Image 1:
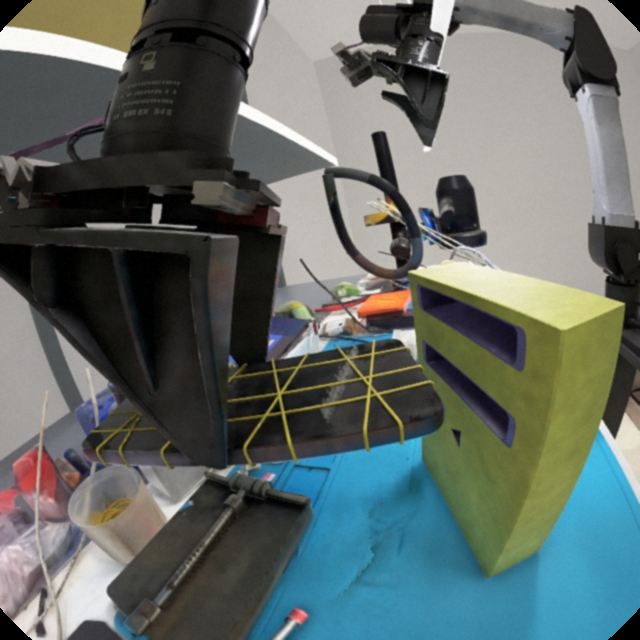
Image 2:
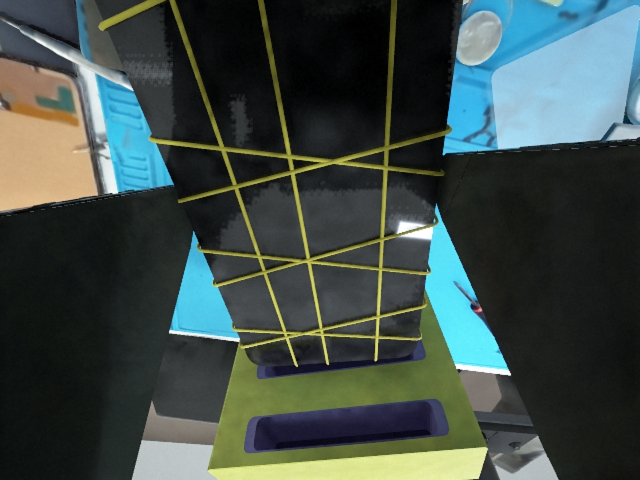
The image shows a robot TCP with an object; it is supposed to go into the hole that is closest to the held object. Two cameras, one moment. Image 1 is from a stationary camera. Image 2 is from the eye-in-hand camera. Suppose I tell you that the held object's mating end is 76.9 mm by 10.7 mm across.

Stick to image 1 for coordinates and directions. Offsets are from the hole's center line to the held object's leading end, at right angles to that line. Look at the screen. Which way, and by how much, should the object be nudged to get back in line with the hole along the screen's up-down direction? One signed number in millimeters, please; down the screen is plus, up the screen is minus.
+9.7 mm
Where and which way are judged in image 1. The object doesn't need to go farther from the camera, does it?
Yes, it does.
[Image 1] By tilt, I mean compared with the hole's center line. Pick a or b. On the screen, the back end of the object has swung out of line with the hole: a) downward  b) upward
b
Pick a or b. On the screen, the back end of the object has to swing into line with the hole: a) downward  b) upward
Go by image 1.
a
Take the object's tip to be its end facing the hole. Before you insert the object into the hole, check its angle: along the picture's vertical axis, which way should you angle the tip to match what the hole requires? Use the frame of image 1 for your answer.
Up
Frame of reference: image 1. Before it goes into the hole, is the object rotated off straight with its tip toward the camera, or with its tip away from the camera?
It's rotated with its tip toward the camera.
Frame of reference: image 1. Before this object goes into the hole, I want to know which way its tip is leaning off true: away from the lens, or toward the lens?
Toward the lens
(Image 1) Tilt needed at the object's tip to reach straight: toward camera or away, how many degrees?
Away, 5°
